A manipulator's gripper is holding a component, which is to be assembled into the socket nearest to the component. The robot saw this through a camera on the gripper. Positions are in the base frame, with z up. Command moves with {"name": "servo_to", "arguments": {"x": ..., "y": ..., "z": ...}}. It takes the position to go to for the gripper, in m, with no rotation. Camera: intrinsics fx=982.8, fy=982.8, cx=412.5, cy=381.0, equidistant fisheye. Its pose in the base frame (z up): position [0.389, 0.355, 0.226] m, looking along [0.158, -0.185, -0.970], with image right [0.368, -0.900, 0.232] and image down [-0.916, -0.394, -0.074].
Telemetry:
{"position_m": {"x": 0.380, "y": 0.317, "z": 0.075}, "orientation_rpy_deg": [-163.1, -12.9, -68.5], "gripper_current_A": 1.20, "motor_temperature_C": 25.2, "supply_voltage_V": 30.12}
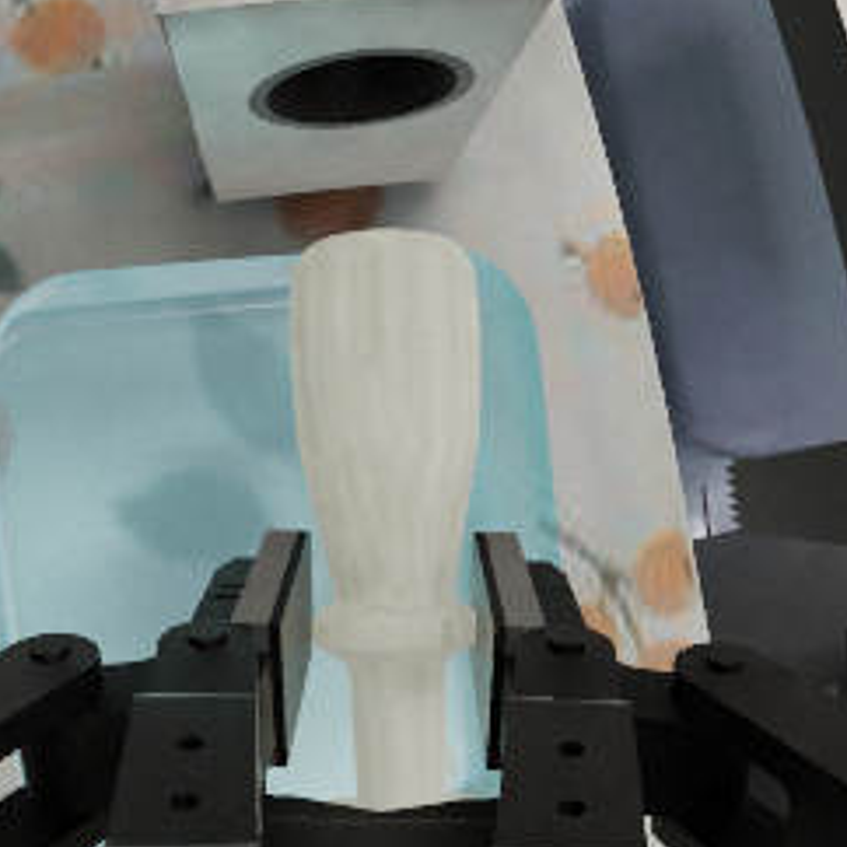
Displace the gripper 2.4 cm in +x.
{"name": "servo_to", "arguments": {"x": 0.404, "y": 0.317, "z": 0.075}}
